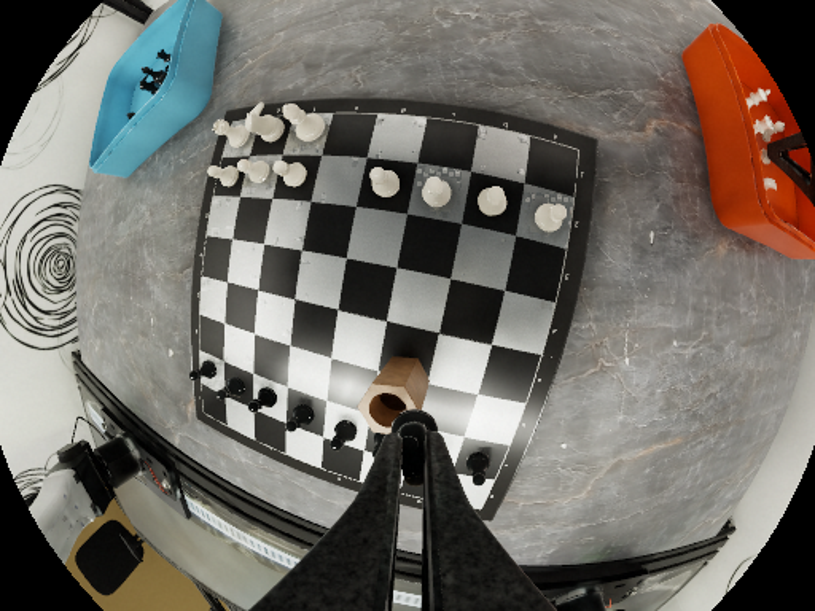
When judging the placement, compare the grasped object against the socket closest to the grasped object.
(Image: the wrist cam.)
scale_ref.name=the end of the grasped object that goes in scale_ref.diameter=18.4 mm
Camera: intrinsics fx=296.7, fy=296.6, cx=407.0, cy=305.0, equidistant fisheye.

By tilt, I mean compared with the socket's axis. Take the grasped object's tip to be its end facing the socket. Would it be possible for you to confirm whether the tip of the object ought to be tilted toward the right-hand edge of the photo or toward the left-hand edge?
It ought to be tilted toward the right-hand edge.
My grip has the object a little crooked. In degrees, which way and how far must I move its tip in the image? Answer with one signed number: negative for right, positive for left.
-7.4°
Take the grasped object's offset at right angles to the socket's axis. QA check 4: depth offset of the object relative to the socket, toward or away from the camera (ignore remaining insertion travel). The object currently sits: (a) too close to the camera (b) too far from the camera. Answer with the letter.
a
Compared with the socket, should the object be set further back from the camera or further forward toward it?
Further back
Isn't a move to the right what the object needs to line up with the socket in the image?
No
